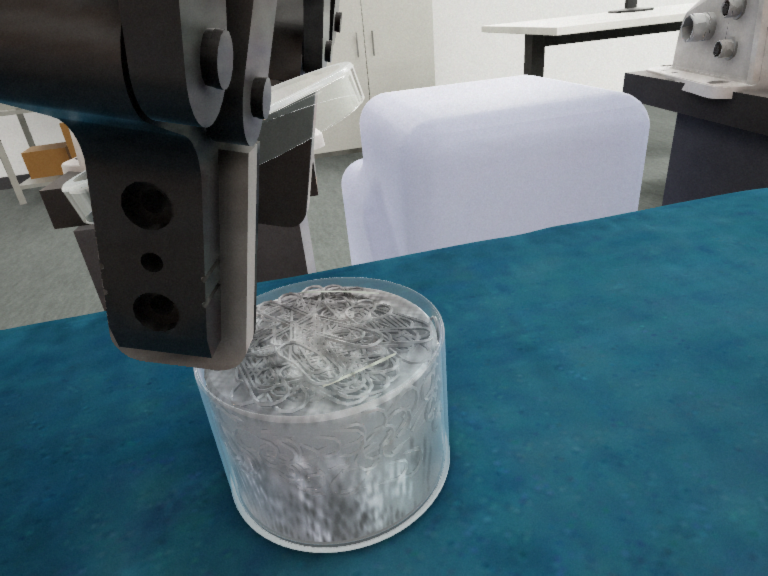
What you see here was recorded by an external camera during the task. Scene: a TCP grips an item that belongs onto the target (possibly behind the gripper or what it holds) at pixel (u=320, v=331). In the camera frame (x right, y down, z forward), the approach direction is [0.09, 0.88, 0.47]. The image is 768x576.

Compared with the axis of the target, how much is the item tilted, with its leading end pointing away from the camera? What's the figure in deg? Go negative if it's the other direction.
-4

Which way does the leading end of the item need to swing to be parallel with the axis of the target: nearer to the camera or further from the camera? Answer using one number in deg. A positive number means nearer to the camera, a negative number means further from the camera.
-4

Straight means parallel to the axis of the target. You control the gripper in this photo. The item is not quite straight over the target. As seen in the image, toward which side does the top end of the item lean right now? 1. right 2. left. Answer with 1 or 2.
2

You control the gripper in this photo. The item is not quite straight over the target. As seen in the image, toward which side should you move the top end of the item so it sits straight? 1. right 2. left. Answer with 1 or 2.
1

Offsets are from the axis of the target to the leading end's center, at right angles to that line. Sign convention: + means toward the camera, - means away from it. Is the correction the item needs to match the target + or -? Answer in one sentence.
The correction is +.
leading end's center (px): [228, 153]
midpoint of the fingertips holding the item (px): [236, 260]
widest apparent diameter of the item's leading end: 308 px
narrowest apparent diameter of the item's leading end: 39 px
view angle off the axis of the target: 58°

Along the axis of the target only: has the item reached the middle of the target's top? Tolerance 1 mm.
no
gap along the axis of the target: 42 mm
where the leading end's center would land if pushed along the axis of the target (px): [267, 328]
